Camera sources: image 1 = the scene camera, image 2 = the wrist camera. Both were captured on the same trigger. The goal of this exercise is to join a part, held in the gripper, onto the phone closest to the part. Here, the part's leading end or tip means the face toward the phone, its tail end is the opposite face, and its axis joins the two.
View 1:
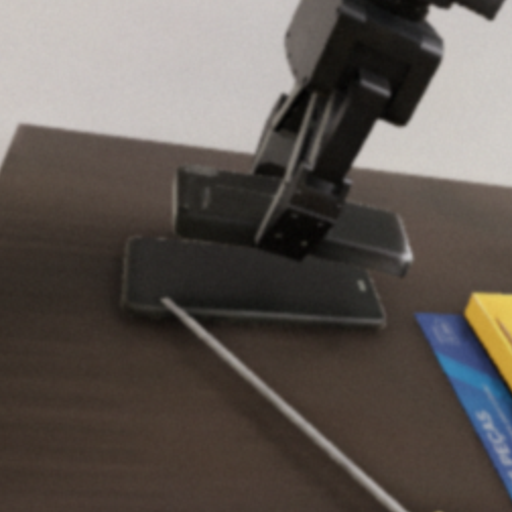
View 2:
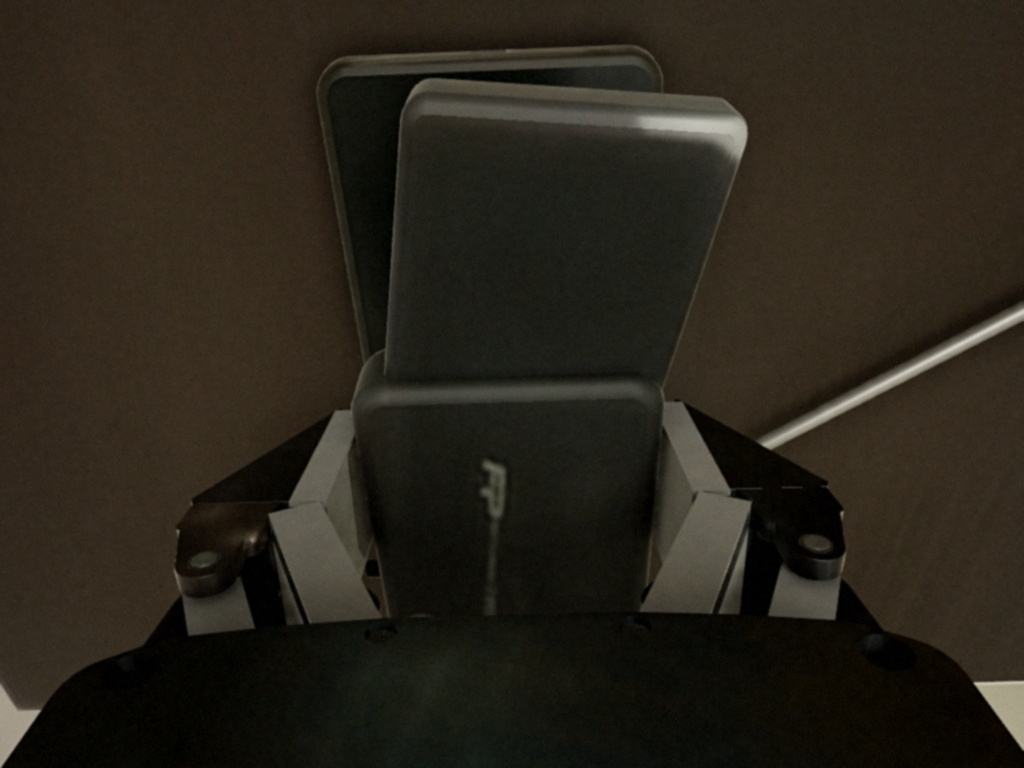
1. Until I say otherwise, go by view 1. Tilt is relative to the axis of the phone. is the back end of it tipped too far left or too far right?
right
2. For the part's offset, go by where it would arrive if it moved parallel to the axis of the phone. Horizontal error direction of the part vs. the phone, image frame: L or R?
R
